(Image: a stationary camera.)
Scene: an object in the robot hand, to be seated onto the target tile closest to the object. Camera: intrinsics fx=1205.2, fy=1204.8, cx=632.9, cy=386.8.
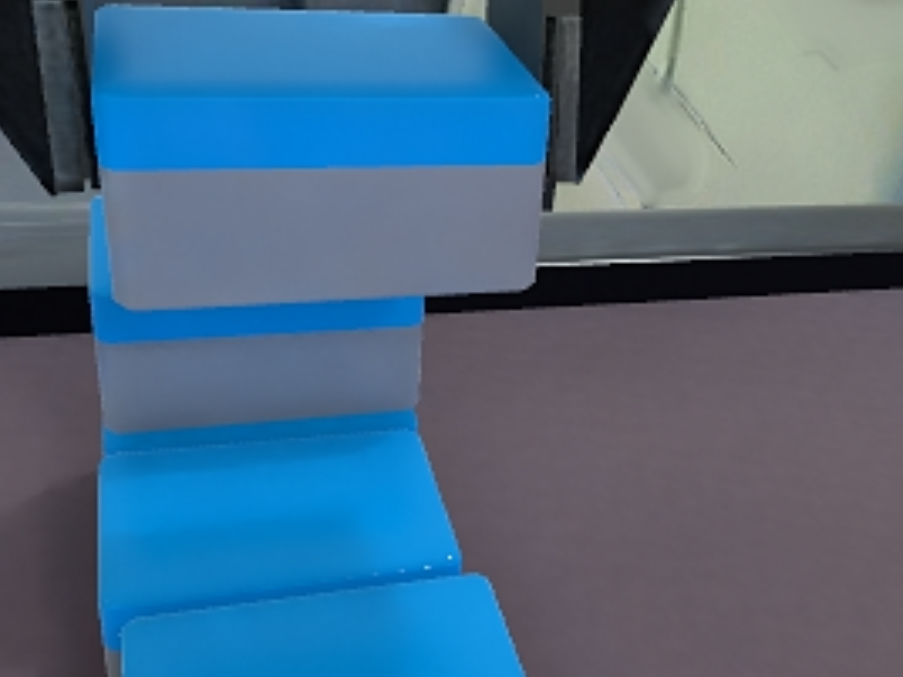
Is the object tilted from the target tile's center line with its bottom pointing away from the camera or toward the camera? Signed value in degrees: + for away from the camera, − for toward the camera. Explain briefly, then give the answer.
Bottom at x=319, y=242
20 mm back along its center line: x=317, y=98
If it were straight, that would be at x=320, y=100
The difference has a component of 1.8 px away from the camera
At about 2.83 px/mm, that's 1.8 / 2.83 = 0.6 mm
Its tail end leans asin(0.6 / 20) = 2° that way, so its bottom points toward the camera
Answer: -2
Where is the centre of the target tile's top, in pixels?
x=277, y=503
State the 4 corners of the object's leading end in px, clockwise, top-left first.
x=113, y=194, x=473, y=186, x=539, y=294, x=114, y=317
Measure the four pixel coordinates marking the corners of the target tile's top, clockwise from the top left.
x=98, y=449, x=418, y=423, x=466, y=560, x=97, y=605
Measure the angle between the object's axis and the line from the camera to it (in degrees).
65
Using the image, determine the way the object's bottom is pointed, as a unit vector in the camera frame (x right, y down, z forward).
[-0.12, 0.85, 0.51]
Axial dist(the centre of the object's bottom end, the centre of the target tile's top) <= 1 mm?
no
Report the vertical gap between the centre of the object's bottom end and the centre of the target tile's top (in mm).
46.2
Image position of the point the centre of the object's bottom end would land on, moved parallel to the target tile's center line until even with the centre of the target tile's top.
x=318, y=509
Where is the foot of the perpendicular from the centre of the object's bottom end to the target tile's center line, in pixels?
x=272, y=235
